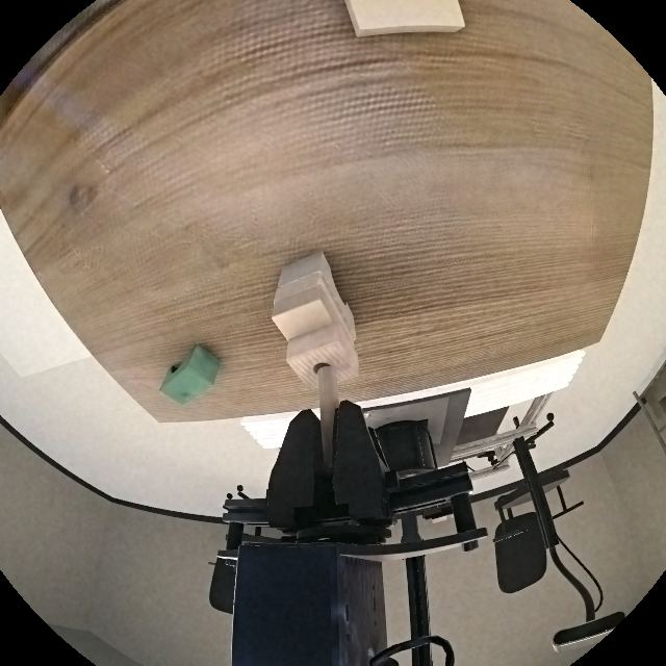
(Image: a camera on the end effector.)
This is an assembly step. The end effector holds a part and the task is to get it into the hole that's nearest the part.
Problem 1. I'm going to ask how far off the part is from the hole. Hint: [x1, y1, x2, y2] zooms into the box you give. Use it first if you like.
[270, 330, 380, 440]
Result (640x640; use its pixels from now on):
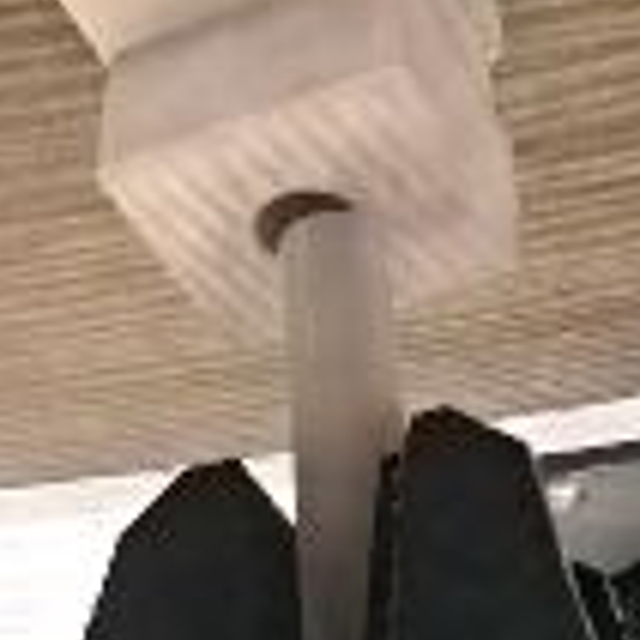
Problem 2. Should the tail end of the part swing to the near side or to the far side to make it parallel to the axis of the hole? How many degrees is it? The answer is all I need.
7° to the near side
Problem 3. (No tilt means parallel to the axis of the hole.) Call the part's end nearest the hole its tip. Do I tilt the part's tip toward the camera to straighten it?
No.
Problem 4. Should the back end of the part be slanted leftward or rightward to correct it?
It should be slanted leftward.
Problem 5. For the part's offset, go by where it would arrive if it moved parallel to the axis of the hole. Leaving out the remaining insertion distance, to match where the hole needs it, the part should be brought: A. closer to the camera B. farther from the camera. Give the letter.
B
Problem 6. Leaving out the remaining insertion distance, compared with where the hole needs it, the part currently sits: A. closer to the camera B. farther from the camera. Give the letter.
A
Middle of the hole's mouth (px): (307, 229)
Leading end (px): (332, 239)
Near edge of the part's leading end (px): (333, 208)
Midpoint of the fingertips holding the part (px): (368, 513)
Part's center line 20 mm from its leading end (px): (349, 445)
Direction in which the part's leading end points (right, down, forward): [-0.08, -0.74, 0.67]
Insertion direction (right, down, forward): [-0.03, -0.66, 0.75]
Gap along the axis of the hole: 6.2 mm
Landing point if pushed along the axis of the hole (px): (331, 187)
